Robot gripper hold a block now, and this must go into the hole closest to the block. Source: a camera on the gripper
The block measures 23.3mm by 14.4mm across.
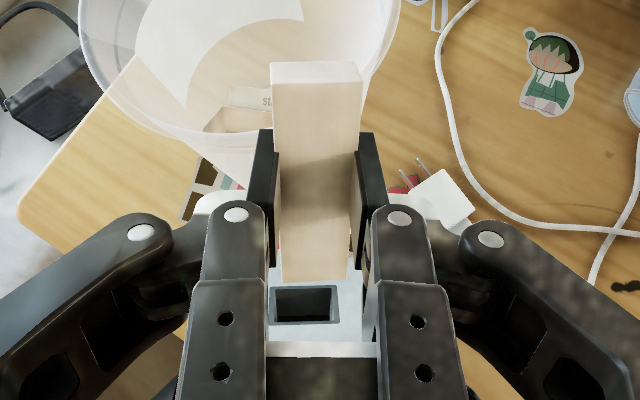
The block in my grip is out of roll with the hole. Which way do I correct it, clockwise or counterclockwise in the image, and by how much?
Clockwise, by 3°.
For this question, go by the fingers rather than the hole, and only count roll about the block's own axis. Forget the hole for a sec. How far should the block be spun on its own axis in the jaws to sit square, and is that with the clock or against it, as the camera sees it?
5 degrees with the clock
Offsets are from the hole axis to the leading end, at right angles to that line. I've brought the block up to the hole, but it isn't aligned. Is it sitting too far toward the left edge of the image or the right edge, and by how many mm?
The right edge, 3 mm
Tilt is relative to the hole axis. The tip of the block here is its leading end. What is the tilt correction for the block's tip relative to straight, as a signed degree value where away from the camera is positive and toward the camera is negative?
+7°
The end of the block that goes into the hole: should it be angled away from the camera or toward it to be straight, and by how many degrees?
Away from the camera, 7°
